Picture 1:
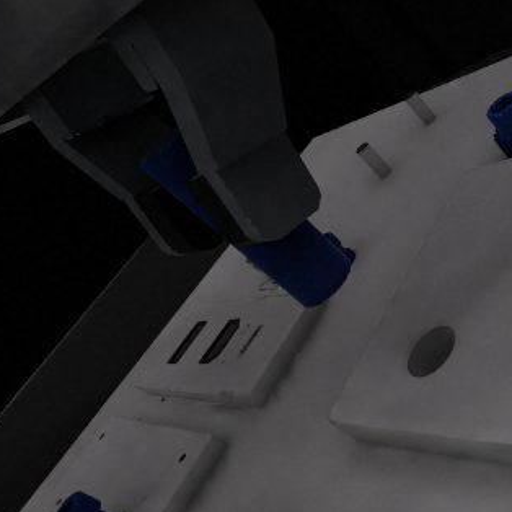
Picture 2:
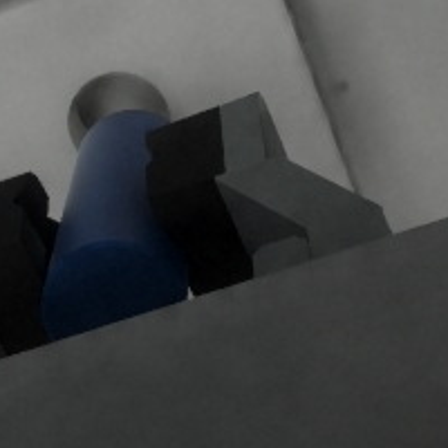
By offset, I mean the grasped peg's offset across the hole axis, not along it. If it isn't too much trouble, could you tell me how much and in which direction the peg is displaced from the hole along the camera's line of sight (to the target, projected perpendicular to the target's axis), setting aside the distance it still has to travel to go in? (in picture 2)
5 mm toward the camera
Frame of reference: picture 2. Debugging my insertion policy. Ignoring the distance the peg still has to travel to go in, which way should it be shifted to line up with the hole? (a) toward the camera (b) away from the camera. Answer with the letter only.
b
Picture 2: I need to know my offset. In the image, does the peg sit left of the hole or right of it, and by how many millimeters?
Right of it, 3 mm
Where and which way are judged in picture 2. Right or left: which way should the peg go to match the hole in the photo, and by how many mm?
Left, 3 mm
